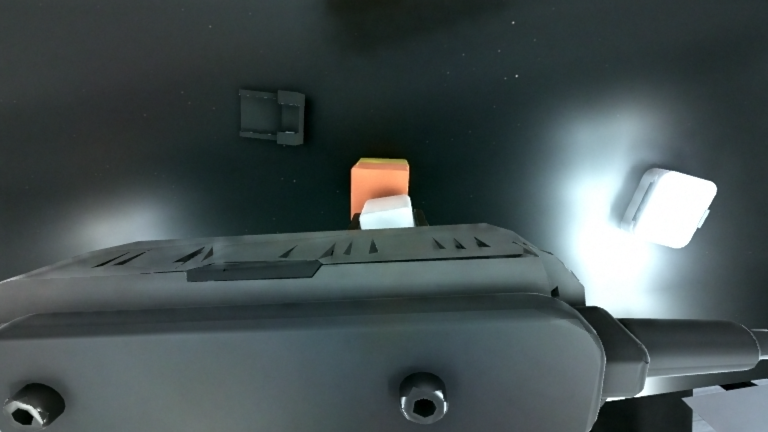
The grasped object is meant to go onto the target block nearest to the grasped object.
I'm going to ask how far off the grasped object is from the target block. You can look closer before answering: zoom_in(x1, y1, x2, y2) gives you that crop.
zoom_in(270, 110, 460, 300)
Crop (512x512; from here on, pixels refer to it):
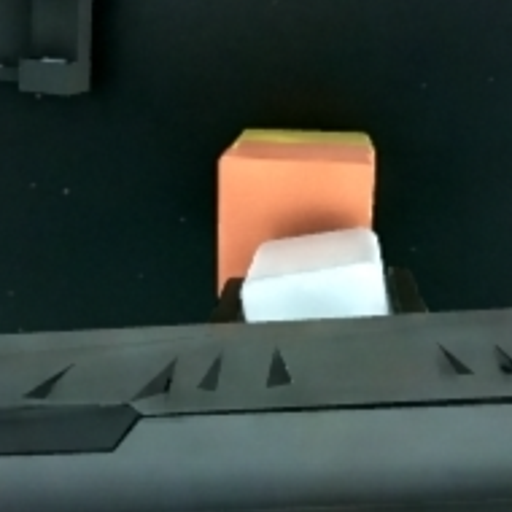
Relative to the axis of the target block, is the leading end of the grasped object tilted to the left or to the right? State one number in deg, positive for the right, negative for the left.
+1
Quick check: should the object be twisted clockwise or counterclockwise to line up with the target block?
clockwise
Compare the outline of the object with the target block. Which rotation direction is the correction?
Clockwise
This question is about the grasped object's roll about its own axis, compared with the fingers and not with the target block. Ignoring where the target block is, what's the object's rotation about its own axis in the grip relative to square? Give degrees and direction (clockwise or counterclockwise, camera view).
5° counterclockwise
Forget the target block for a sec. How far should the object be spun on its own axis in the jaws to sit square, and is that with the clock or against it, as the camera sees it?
5 degrees with the clock
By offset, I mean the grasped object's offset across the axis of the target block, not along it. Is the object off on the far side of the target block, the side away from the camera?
Yes
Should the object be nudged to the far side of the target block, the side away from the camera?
No
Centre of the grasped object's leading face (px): [325, 304]
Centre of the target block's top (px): [293, 239]
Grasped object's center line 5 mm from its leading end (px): [325, 311]
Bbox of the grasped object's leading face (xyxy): [253, 224, 395, 380]
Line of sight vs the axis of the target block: 13 degrees
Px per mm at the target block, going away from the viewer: 4.5
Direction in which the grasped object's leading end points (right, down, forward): [0.04, -0.28, 0.96]
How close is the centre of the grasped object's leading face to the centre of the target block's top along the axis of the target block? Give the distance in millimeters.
Hard to tell when looking along the axis: about 0 to 20 mm. A look from the side would settle it.
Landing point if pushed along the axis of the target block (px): [325, 300]
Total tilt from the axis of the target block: 1 degree
